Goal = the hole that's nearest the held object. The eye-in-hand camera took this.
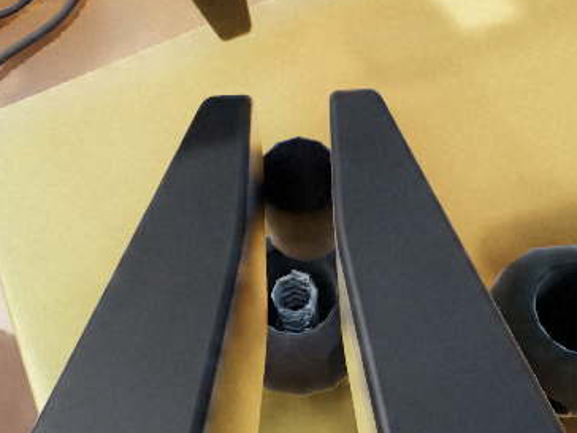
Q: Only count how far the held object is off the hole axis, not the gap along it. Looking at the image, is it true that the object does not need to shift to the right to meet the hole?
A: Yes

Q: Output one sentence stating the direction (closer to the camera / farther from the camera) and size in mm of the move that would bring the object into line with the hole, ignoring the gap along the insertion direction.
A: Move it 3.5 mm closer to the camera.
